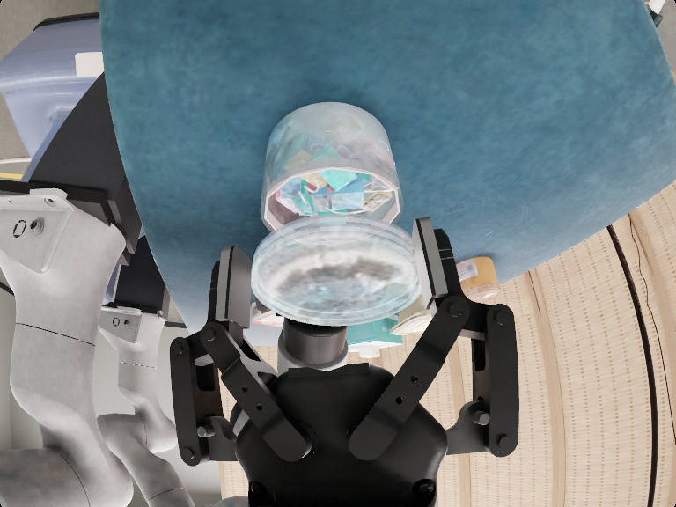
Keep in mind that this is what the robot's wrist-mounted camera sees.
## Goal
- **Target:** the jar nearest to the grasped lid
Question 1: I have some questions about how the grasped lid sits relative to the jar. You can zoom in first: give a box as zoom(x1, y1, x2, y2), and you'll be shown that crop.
zoom(190, 50, 490, 350)
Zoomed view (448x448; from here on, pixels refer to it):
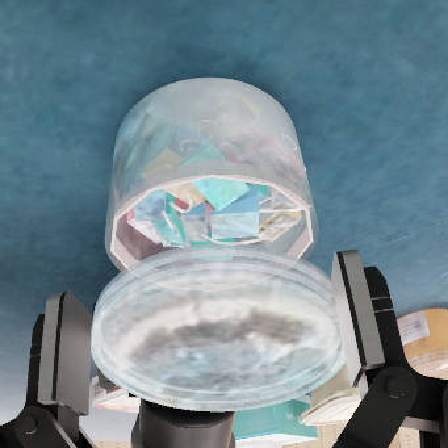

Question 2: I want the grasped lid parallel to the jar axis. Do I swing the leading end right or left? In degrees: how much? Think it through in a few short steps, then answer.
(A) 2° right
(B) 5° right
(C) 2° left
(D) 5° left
Leading end at x=221, y=333
10 mm back along its center line: x=221, y=355
If it were straight, that would be at x=222, y=357
The difference has a component of 1.0 px left
At about 2.58 px/mm, that's 1.0 / 2.58 = 0.4 mm
Its back end leans asin(0.4 / 10) = 2° that way, so its leading end points right
Final answer: C

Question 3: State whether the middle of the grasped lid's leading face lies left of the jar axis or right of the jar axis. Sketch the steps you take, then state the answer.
Leading end at x=221, y=333, jar at x=212, y=244
Gap along the axis ≈ 45.2 mm
Pushed straight on, it lands at x=214, y=239
Its miss has a component of 2.7 px right
Scale that way ≈ 2.22 px/mm
Offset = 2.7 / 2.22 = 1.2 mm
Final answer: Right

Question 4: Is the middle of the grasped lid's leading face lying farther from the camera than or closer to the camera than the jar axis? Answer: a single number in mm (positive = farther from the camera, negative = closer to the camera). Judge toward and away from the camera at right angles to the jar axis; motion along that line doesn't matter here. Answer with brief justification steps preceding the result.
Leading end at x=221, y=333, jar at x=212, y=244
Gap along the axis ≈ 45.2 mm
Pushed straight on, it lands at x=214, y=239
Its miss has a component of 5.2 px closer to the camera
Scale that way ≈ 1.23 px/mm
Offset = 5.2 / 1.23 = 4.2 mm
Final answer: -4.2

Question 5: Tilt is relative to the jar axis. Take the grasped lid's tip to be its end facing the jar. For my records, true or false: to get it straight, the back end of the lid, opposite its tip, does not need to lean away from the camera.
False
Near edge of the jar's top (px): x=207, y=175
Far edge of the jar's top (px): x=215, y=291
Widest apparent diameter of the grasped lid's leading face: 254 px
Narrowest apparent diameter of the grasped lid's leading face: 146 px
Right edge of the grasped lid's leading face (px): x=345, y=328
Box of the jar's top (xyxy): [110, 176, 312, 291]
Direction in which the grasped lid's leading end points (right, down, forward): [-0.02, -0.80, 0.60]
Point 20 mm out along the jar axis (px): x=214, y=283
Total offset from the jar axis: 4.4 mm
